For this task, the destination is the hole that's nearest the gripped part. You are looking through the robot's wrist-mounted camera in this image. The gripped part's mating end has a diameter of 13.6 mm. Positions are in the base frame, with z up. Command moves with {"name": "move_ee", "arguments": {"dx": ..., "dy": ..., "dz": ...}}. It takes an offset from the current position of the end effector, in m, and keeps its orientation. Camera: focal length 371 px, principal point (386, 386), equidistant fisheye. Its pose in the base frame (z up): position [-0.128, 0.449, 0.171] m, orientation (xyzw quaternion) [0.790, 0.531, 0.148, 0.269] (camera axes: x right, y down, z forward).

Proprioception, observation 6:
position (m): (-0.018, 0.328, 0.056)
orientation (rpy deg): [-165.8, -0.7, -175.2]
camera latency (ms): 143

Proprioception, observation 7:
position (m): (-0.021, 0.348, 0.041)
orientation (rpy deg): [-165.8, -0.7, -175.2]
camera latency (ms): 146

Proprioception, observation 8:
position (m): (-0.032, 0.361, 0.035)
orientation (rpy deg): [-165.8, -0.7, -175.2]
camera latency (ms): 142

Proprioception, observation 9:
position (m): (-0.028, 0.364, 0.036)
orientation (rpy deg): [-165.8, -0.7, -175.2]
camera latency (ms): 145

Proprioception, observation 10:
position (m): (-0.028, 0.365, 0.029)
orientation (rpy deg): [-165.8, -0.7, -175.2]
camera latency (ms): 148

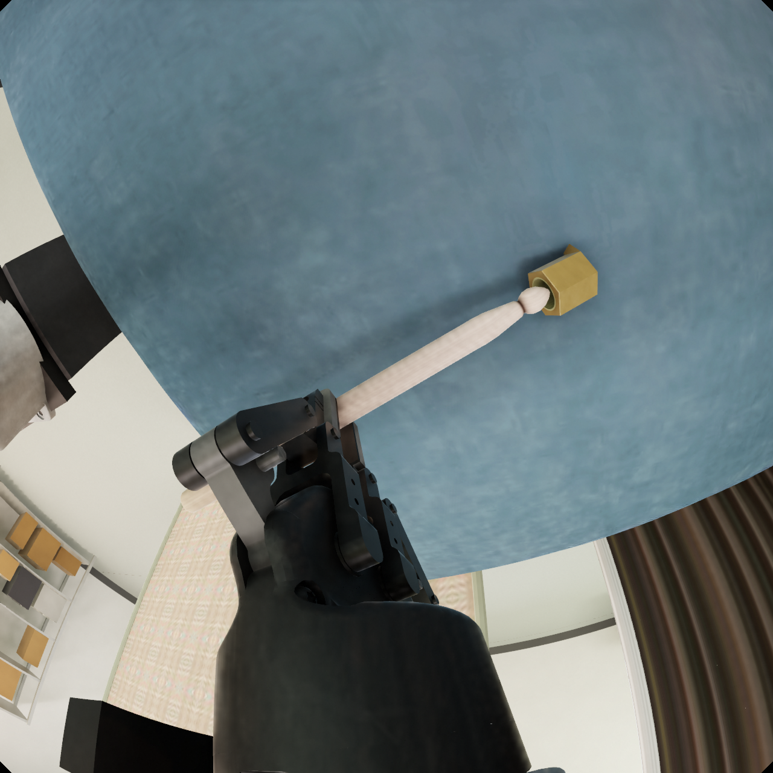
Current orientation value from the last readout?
[-165.8, -0.7, -175.2]
